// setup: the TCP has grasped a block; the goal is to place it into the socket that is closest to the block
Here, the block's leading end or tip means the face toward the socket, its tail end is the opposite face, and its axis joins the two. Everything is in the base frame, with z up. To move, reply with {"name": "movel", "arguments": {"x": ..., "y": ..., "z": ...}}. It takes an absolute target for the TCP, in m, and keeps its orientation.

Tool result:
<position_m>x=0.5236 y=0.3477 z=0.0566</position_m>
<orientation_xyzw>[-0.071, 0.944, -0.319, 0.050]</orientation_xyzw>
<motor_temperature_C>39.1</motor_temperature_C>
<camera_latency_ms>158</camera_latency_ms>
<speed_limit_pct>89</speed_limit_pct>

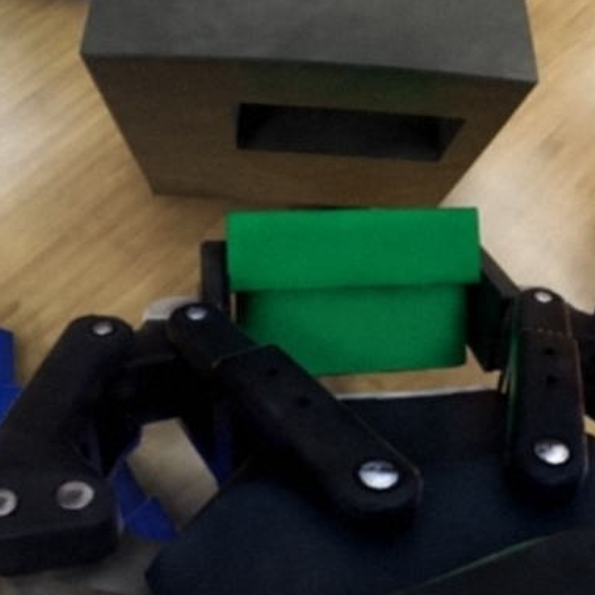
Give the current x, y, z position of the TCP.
x=0.5236 y=0.3477 z=0.0566
